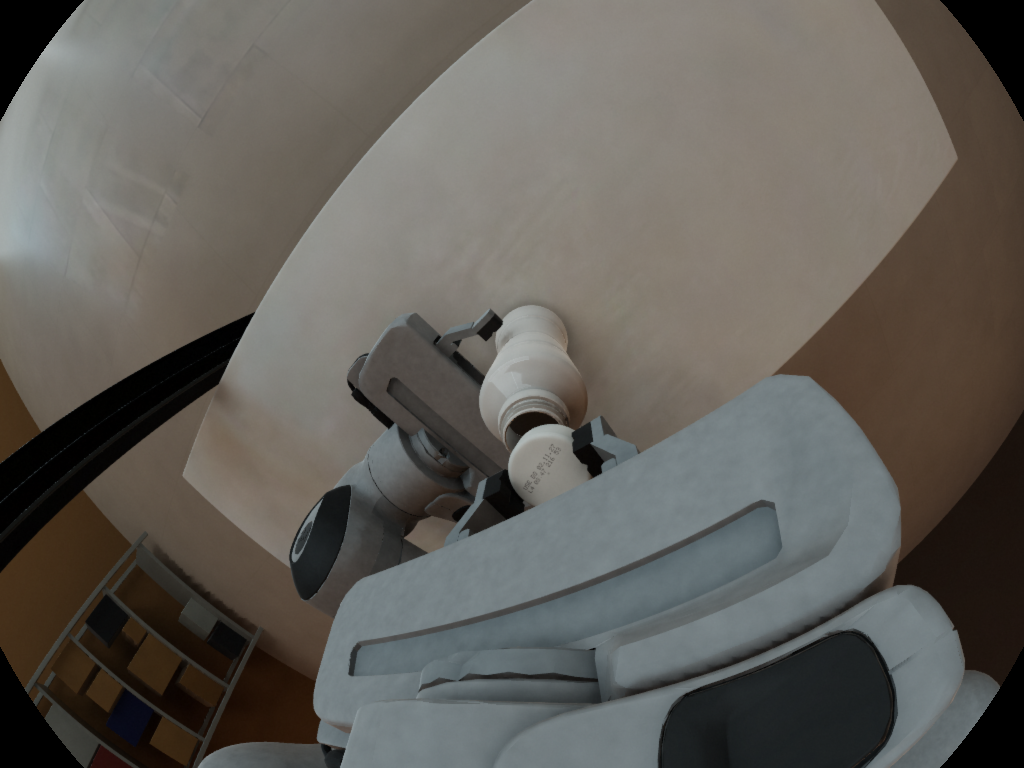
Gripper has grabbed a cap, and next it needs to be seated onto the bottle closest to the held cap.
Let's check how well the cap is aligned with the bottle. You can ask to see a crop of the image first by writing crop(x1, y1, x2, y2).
crop(470, 410, 620, 560)
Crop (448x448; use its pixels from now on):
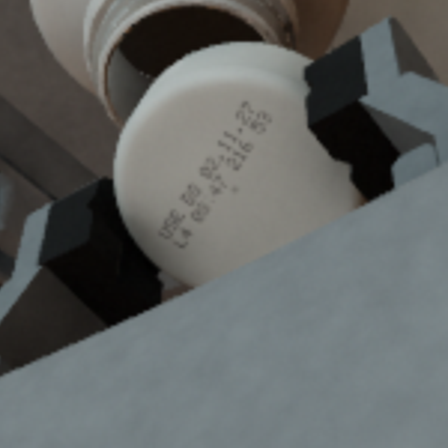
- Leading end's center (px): (250, 158)
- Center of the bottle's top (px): (192, 83)
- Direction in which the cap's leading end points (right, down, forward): [0.26, -0.20, 0.94]
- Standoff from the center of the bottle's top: 25 mm
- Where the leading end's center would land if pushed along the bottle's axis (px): (242, 77)
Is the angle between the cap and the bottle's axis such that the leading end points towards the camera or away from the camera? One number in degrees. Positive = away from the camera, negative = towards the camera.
12
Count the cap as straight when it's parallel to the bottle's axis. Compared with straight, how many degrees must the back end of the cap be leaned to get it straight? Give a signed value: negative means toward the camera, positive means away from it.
+12°
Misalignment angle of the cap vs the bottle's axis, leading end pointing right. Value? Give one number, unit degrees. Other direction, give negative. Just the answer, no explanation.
12
